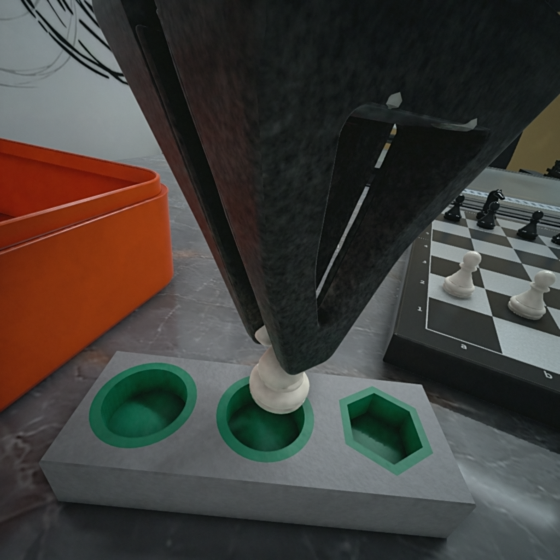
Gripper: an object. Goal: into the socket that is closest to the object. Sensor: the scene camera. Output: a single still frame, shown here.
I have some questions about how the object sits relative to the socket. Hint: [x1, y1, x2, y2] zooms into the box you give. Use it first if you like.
[190, 310, 360, 480]
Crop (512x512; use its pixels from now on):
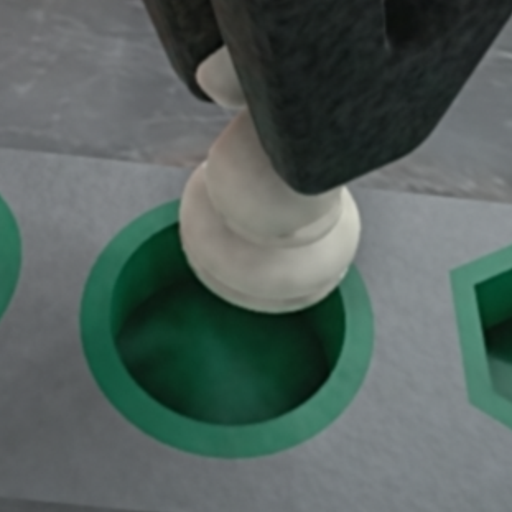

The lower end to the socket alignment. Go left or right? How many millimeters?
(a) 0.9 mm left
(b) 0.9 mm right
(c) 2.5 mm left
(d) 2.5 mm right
c

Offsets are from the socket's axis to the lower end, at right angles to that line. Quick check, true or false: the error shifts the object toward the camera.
False

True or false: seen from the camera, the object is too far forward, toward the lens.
False

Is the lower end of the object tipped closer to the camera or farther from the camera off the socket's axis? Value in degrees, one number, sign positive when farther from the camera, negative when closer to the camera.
-3

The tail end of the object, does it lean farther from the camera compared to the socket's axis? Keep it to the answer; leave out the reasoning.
Yes
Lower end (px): [263, 243]
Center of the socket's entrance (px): [229, 308]
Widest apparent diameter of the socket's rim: 238 px
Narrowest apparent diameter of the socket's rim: 210 px
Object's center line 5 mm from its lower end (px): [272, 209]
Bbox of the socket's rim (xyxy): [110, 213, 345, 425]
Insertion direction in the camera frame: [-0.12, 0.85, 0.51]
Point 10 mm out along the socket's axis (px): [238, 241]
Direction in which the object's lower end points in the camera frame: [-0.17, 0.87, 0.47]
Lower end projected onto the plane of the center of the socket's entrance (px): [260, 263]
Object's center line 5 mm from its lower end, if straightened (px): [269, 210]
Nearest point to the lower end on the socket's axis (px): [232, 288]
